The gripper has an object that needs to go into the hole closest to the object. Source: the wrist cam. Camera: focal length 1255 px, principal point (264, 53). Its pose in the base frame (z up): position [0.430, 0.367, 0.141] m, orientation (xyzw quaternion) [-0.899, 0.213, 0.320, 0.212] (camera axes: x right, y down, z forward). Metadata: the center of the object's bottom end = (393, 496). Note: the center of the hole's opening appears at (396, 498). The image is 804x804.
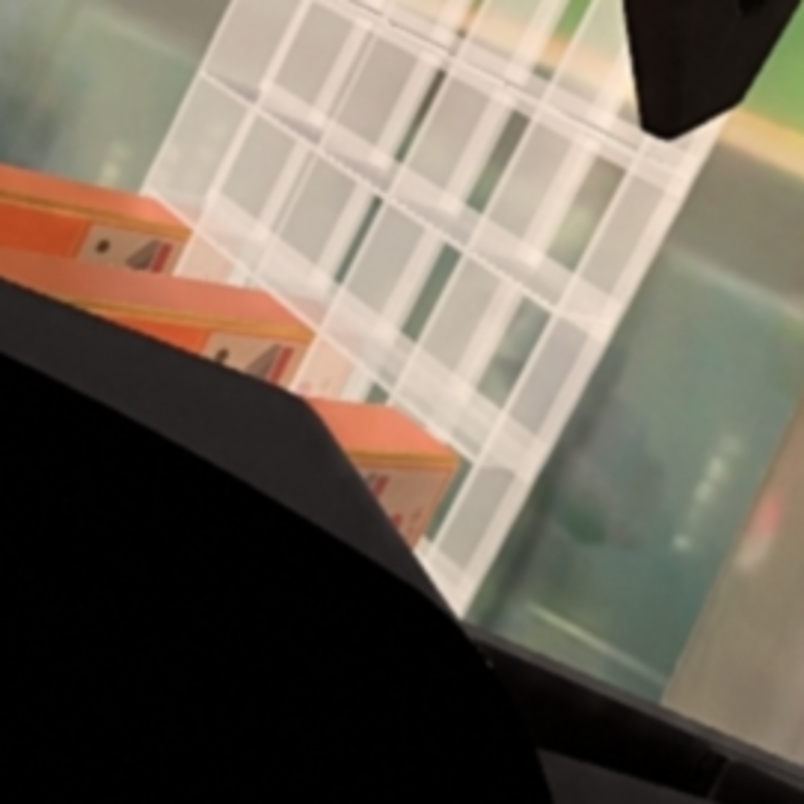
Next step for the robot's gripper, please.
Swing the object's rear end 4 deg to the far side, pivoting on its leading end. Then guide it straight in.

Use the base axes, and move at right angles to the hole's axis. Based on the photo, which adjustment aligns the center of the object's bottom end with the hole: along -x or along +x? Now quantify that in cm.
-x, 0.04 cm

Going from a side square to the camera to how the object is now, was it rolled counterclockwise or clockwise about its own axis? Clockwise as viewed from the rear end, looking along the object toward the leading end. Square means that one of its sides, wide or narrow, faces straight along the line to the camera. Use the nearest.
clockwise

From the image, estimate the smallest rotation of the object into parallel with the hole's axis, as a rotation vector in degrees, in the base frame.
[-1, -4, 0]

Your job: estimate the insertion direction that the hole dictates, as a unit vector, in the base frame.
[0.00, 0.00, -1.00]

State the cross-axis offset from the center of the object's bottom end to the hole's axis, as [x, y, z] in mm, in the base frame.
[-0.4, -0.1, 0.0]

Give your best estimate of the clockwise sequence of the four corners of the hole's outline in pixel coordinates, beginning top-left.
(393, 398), (473, 464), (399, 604), (326, 530)

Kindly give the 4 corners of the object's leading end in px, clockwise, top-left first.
(393, 403), (464, 458), (394, 593), (326, 532)

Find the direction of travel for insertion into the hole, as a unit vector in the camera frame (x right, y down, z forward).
[0.66, 0.25, 0.71]

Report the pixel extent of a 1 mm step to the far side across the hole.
7.0

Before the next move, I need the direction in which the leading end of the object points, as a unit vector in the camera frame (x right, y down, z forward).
[0.61, 0.27, 0.74]

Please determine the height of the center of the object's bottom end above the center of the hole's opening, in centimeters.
0.10 cm

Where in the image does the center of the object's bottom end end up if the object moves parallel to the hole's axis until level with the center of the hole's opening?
(399, 496)

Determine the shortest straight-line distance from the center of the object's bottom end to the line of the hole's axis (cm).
0.04 cm
